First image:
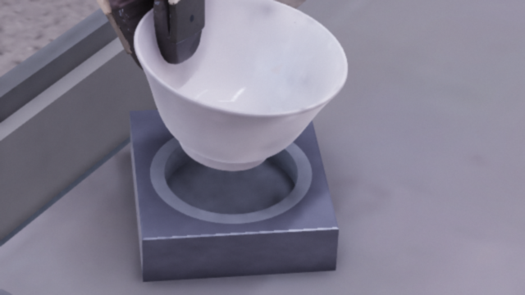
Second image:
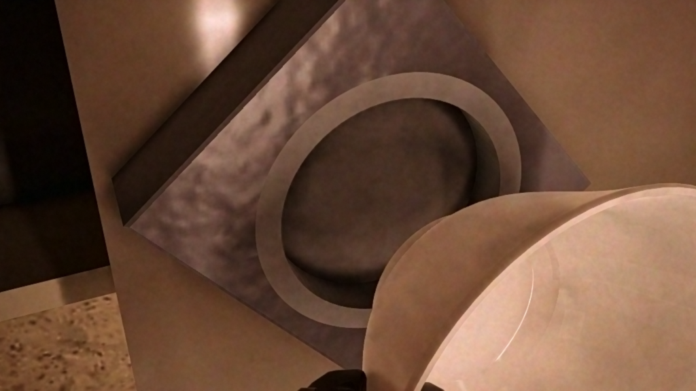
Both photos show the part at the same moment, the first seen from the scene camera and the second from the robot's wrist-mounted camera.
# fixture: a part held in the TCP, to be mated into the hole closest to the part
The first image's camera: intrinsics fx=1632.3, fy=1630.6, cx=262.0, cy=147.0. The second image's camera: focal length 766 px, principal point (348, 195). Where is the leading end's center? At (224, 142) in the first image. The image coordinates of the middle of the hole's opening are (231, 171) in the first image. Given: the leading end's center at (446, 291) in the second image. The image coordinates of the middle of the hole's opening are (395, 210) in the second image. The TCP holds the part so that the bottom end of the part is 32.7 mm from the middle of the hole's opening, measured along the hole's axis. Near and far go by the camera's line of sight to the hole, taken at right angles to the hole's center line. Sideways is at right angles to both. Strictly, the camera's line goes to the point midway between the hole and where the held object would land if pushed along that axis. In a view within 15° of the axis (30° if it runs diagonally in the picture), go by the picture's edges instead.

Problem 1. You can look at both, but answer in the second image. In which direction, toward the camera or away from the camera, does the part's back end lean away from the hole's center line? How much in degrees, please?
0°
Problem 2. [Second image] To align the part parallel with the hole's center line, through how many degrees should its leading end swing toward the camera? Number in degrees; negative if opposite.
0
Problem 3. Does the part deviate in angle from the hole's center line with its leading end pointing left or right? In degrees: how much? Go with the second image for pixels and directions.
8° left
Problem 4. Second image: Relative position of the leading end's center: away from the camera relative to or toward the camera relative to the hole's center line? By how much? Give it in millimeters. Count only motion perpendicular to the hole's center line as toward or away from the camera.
13 mm away
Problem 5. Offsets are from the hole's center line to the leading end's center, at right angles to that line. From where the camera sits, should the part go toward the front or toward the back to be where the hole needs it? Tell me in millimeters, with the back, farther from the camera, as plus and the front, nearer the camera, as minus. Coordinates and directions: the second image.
-13 mm
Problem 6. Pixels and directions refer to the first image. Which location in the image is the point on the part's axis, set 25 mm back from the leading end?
(230, 109)
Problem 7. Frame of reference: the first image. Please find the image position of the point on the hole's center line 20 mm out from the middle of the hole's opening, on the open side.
(231, 146)
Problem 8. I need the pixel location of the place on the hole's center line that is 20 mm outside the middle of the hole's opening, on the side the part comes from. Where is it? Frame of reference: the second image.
(420, 239)
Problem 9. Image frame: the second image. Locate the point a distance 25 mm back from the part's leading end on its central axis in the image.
(493, 330)
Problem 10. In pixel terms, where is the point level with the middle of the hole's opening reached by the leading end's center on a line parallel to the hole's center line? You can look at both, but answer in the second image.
(404, 240)
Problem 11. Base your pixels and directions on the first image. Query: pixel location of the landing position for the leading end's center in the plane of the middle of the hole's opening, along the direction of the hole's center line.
(223, 184)
